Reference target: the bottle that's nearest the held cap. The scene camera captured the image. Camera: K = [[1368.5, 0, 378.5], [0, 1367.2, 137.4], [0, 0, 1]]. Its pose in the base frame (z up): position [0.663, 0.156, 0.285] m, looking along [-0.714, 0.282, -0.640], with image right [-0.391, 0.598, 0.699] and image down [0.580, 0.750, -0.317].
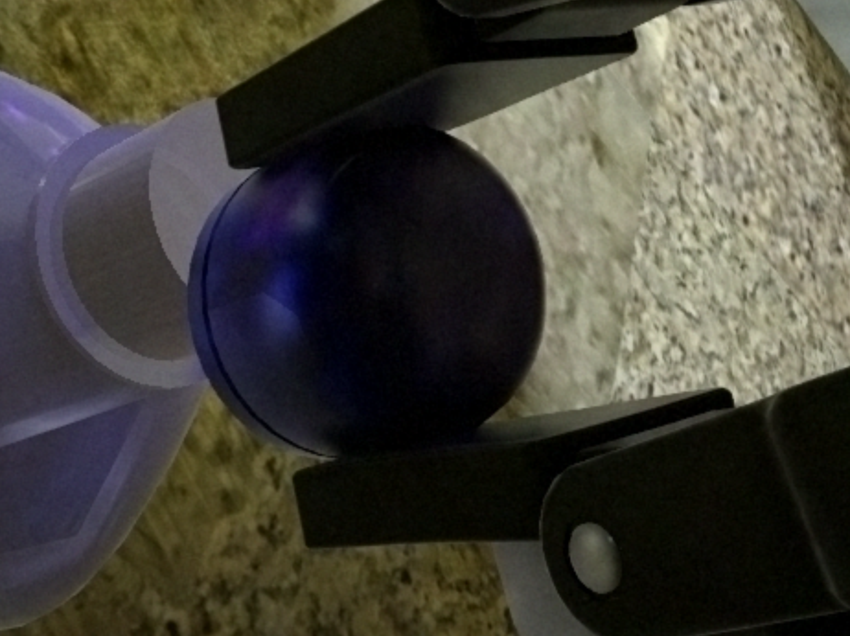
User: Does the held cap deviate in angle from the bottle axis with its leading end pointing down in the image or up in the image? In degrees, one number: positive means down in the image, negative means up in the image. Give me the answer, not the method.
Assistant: -0.7
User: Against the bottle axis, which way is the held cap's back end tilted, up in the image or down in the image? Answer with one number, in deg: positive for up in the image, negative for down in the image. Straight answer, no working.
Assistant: -0.7
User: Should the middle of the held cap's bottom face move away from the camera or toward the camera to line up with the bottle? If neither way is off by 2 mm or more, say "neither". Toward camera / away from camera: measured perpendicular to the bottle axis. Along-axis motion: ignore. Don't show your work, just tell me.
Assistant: away
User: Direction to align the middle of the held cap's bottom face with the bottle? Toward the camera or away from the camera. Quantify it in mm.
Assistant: 3.6 mm away
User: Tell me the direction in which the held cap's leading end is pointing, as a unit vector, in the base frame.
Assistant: [-0.22, 0.09, -0.97]
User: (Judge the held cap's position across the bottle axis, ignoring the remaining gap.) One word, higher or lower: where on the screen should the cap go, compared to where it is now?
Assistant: higher
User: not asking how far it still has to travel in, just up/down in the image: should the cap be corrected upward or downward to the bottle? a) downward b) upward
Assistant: b
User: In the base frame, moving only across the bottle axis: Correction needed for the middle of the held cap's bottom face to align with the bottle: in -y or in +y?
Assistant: -y
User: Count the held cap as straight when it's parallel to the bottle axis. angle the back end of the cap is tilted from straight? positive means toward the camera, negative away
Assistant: +13.7°
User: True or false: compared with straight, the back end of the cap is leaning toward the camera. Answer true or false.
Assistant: true
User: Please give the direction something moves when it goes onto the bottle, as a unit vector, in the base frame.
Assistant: [0.00, 0.00, -1.00]
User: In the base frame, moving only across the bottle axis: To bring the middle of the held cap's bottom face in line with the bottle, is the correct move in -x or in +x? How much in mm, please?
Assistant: 8.5 mm -x
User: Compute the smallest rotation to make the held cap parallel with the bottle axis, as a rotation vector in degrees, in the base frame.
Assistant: [-5, -13, 0]
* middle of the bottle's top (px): [248, 209]
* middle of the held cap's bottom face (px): [324, 304]
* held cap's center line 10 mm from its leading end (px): [378, 288]
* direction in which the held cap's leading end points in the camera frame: [-0.54, 0.25, 0.80]
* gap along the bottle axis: 9.0 mm
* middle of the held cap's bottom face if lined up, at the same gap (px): [303, 185]
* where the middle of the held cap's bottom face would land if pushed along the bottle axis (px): [267, 325]
